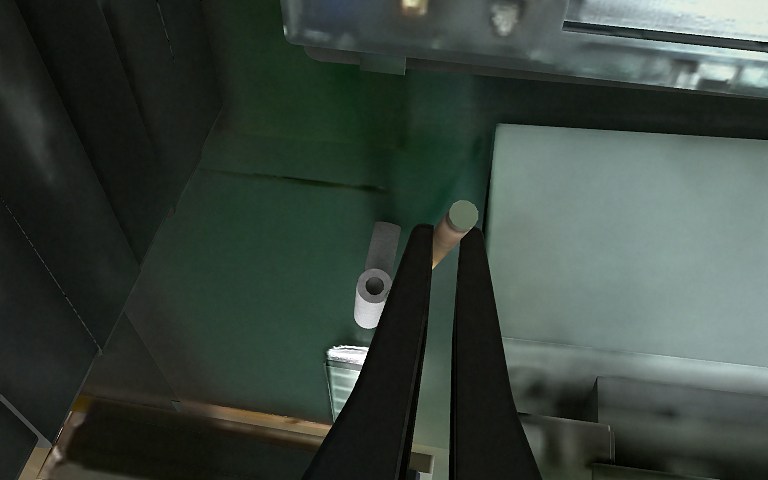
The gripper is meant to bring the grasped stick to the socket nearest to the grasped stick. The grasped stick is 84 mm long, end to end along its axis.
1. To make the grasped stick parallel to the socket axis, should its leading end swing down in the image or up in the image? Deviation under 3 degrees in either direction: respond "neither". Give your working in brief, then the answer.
Leading end at (391, 299)
50 mm back along its center line: (424, 261)
If it were straight, that would be at (409, 252)
The difference has a component of 8.0 px down in the image
At about 4.67 px/mm, that's 8.0 / 4.67 = 1.7 mm
Its rear end leans asin(1.7 / 50) = 2° that way, so its leading end points up in the image
Answer: neither
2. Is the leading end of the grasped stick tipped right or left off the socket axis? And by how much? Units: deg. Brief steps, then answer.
Leading end at (391, 299)
50 mm back along its center line: (424, 261)
If it were straight, that would be at (409, 252)
The difference has a component of 15.1 px right
At about 4.8 px/mm, that's 15.1 / 4.8 = 3.1 mm
Its rear end leans asin(3.1 / 50) = 4° that way, so its leading end points left
Answer: 4 degrees left
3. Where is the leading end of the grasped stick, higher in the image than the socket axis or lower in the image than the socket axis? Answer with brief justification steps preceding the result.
Leading end at (391, 299), socket at (374, 285)
Gap along the axis ≈ 12.2 mm
Pushed straight in, it lands at (388, 307)
Its miss has a component of 21.5 px down in the image
Scale that way ≈ 3.3 px/mm
Offset = 21.5 / 3.3 = 6.5 mm
Answer: Lower
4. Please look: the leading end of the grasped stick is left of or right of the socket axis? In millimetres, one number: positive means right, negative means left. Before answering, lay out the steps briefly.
Leading end at (391, 299), socket at (374, 285)
Gap along the axis ≈ 12.2 mm
Pushed straight in, it lands at (388, 307)
Its miss has a component of 14.2 px right
Scale that way ≈ 3.35 px/mm
Offset = 14.2 / 3.35 = 4.2 mm
Answer: 4.2
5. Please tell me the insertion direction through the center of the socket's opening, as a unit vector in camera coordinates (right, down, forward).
[-0.06, 0.28, 0.96]
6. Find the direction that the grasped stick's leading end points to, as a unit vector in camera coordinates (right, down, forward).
[-0.12, 0.25, 0.96]
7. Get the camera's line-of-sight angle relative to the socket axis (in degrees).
13
